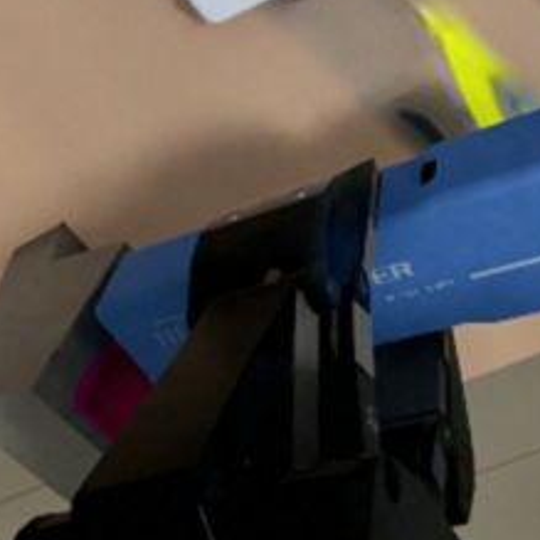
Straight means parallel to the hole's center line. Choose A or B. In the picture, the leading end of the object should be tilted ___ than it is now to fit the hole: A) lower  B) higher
B

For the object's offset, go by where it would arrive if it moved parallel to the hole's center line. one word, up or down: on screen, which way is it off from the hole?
up

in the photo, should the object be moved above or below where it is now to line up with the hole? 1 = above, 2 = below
2

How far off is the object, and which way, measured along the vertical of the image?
21.0 mm toward the top

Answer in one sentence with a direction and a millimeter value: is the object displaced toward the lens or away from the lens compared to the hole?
It is displaced 2.7 mm toward the lens.

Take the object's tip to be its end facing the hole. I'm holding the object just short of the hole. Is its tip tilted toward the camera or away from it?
Toward the camera.

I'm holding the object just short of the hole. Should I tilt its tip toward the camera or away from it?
Away from the camera.
